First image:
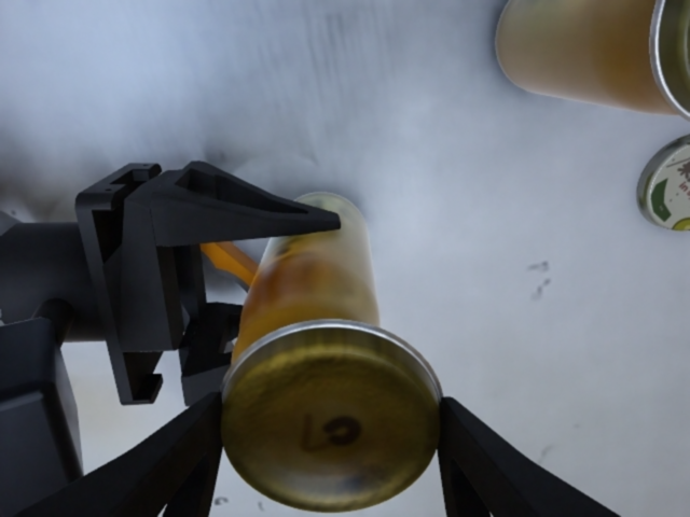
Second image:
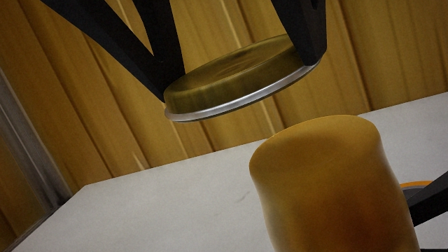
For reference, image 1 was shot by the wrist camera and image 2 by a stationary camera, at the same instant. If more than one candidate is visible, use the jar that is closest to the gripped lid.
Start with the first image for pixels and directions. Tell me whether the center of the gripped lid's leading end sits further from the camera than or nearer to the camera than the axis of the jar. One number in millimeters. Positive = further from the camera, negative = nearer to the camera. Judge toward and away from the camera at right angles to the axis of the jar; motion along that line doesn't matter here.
-15
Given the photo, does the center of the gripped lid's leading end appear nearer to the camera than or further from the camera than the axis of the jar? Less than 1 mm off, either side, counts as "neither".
Nearer
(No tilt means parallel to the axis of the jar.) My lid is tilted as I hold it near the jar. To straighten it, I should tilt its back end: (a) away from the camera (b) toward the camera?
a
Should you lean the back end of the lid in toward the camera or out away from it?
away
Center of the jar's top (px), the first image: [304, 378]
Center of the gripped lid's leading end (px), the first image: [331, 411]
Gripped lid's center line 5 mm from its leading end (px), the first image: [331, 425]
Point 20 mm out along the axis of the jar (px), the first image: [298, 422]
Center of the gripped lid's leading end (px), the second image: [243, 85]
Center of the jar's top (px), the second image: [307, 139]
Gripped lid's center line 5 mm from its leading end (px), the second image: [238, 72]
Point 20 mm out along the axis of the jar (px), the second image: [291, 93]
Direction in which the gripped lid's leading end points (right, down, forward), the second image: [0.38, 0.88, 0.28]
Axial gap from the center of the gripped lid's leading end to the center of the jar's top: 31 mm
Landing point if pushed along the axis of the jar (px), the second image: [271, 161]
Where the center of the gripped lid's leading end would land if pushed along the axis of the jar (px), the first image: [333, 343]
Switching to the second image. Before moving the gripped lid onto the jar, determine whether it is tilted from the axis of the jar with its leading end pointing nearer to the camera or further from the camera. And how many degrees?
Further, 1 deg
